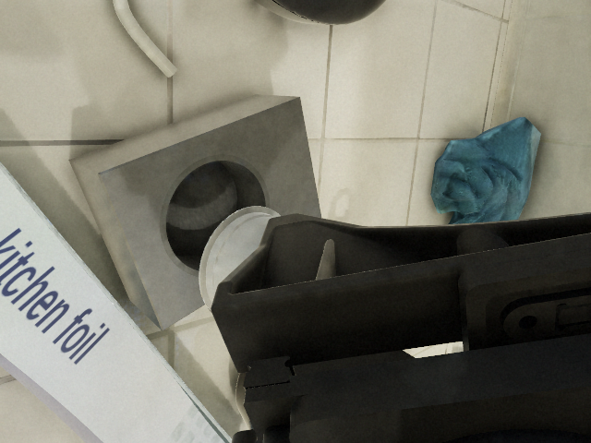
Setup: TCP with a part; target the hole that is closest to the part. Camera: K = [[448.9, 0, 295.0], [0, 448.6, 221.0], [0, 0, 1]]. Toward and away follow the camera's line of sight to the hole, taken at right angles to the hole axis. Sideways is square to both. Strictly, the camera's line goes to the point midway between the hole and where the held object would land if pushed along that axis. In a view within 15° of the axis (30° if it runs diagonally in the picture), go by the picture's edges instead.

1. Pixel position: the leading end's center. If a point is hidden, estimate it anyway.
(250, 264)
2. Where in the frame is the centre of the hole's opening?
(219, 217)
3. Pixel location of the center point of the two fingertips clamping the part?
(298, 263)
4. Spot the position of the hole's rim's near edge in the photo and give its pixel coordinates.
(173, 193)
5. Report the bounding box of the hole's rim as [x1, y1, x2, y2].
[166, 160, 265, 272]
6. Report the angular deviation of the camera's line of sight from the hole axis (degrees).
35 degrees
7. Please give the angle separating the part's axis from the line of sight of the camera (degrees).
43 degrees
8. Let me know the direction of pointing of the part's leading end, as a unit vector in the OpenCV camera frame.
[-0.70, -0.18, 0.69]
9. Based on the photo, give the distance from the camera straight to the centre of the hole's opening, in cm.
22.5 cm
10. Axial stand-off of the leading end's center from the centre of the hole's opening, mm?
36.9 mm
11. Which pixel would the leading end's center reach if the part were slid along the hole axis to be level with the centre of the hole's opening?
(206, 241)
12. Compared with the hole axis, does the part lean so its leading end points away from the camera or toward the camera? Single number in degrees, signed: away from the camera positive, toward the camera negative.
-2
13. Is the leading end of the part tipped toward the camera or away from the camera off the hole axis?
Toward
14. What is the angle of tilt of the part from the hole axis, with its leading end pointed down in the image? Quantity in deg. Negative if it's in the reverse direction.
4
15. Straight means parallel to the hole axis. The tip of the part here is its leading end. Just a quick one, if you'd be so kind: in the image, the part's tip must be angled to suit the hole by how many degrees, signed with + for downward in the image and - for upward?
-4°
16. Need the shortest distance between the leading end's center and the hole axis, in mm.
13.5 mm
